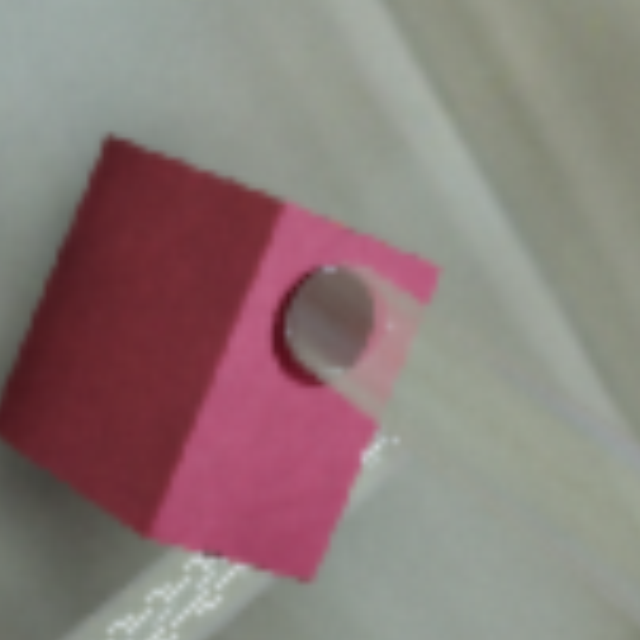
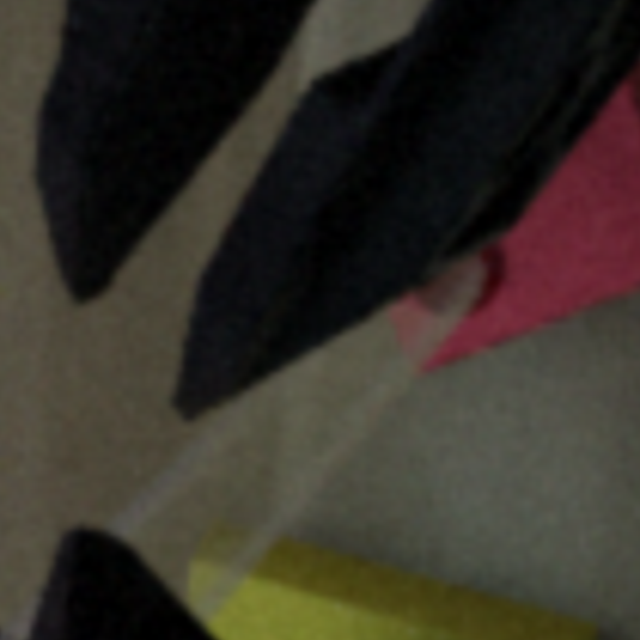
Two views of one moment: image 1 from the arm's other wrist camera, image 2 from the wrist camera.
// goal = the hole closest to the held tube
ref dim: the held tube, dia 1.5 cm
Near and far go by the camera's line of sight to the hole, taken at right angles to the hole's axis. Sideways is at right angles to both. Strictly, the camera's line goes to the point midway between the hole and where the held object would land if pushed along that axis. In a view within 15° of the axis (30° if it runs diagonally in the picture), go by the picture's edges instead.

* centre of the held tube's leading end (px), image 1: (340, 319)
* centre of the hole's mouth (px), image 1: (323, 326)
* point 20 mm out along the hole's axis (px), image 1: (418, 368)
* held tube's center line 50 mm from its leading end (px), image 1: (511, 440)
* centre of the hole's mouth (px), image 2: (452, 263)
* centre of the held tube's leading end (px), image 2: (434, 272)
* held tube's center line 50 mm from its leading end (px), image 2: (322, 394)
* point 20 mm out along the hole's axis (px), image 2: (389, 279)
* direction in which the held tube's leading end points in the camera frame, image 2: [0.49, -0.42, 0.77]
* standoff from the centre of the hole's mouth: 3 mm
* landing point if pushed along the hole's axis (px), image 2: (443, 270)
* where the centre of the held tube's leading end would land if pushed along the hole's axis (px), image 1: (326, 313)
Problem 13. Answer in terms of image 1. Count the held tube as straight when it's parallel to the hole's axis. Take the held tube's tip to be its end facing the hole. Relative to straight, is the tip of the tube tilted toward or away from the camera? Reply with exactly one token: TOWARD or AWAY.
AWAY
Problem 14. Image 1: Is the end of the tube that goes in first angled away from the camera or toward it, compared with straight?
away
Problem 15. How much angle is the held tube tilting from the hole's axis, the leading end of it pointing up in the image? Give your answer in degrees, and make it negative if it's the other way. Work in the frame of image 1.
5.2
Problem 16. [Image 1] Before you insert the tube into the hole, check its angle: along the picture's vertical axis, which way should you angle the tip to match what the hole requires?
Down
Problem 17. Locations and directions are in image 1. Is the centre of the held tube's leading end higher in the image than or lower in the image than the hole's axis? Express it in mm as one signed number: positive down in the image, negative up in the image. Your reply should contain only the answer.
-2
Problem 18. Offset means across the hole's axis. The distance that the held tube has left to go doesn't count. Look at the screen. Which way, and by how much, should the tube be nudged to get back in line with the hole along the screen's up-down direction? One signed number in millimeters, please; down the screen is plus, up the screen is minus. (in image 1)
+2 mm
